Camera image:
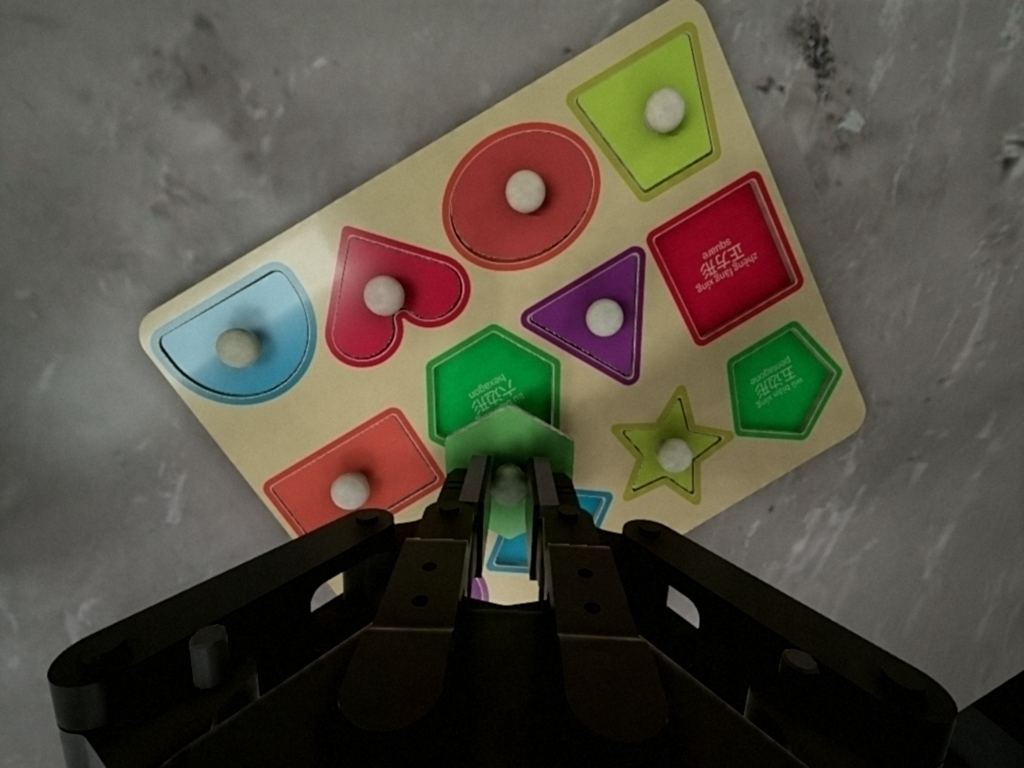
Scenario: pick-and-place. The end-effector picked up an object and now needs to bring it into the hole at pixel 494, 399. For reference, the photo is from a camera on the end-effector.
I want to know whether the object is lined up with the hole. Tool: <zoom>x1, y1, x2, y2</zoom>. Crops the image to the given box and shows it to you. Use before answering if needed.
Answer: <zoom>320, 190, 740, 610</zoom>
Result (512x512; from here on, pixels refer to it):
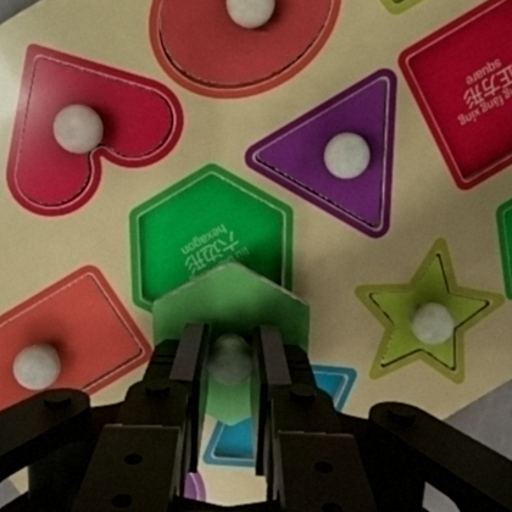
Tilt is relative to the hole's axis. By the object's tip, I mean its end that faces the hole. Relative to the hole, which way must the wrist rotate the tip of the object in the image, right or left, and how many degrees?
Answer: Left, 7 degrees
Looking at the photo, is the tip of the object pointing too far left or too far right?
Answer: It's pointing too far right.
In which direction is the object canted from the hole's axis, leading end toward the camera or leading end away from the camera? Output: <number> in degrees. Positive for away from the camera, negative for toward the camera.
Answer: -2
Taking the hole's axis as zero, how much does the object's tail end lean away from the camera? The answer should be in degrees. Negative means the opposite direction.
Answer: 2
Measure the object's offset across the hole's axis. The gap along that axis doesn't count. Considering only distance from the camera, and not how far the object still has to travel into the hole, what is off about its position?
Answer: It is too far from the camera
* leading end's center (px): [231, 342]
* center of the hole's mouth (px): [212, 255]
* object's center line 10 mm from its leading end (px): [230, 359]
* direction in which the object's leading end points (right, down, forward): [0.01, -0.26, 0.97]
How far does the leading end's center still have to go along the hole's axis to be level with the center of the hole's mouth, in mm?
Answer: Unclear when looking along the axis: probably 13 to 31 mm. A look from the side would help.
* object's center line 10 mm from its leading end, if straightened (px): [234, 356]
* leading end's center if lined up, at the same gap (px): [217, 270]
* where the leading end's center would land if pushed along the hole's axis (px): [225, 321]
